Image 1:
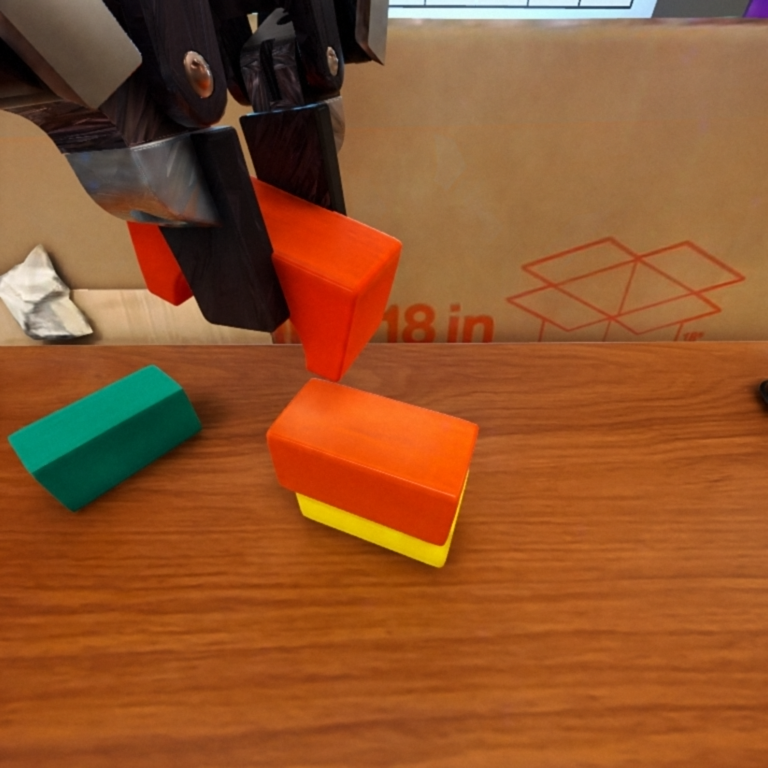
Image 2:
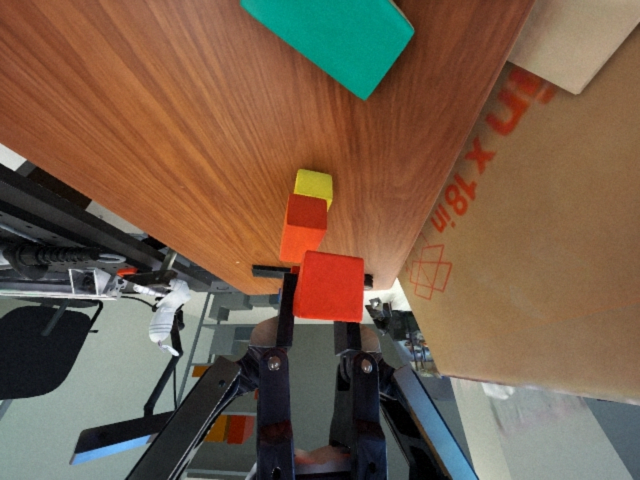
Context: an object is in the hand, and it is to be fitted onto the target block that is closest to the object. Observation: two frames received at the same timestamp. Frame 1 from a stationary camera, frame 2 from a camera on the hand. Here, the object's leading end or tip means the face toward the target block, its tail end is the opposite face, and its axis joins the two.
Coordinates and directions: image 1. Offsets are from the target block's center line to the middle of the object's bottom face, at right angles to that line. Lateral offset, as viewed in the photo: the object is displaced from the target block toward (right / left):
Left
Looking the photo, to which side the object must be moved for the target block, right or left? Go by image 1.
Right
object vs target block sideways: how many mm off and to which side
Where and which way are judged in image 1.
25.5 mm, left
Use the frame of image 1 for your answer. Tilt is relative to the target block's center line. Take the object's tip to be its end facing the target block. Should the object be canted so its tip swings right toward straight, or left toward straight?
Right
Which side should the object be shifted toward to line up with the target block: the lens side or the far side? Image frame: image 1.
the lens side
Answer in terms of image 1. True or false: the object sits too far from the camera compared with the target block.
True
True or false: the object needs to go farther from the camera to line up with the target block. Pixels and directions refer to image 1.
False
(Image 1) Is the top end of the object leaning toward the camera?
Yes
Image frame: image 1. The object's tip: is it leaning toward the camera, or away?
away
